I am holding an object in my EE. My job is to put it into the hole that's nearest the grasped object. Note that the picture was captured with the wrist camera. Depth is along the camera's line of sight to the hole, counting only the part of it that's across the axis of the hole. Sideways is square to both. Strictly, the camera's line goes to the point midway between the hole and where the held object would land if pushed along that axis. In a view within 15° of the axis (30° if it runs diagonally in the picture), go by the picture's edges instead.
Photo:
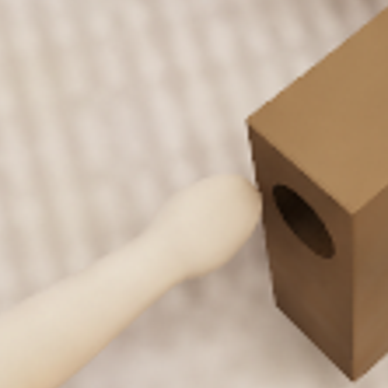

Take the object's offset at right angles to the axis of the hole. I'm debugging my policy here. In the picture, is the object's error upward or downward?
Upward
